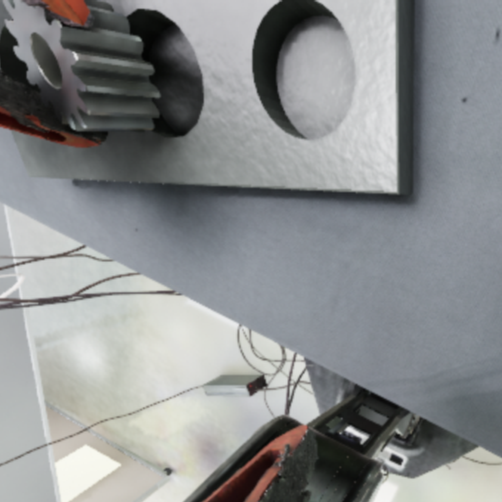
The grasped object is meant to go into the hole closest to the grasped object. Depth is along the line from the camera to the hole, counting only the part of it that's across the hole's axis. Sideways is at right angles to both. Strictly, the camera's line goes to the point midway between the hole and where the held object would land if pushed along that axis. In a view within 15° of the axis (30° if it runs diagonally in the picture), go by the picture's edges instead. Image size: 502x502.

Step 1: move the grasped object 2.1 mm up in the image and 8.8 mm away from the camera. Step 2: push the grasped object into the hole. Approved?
No. That move goes the wrong way. Tilt the grasped object's tail end 10.1° up in the image and 10.5° toward the camera, pivoting on its leading end. Move the grasped object 2.1 mm up in the image and 8.8 mm toward the camera. Then slide it straight in.
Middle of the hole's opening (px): (158, 77)
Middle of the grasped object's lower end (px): (124, 72)
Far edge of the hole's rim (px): (114, 63)
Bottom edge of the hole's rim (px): (162, 136)
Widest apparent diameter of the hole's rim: 134 px
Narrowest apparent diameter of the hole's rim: 82 px
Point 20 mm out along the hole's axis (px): (108, 60)
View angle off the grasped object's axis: 61.9°
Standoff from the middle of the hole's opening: 7.2 mm
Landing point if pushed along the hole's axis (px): (141, 77)
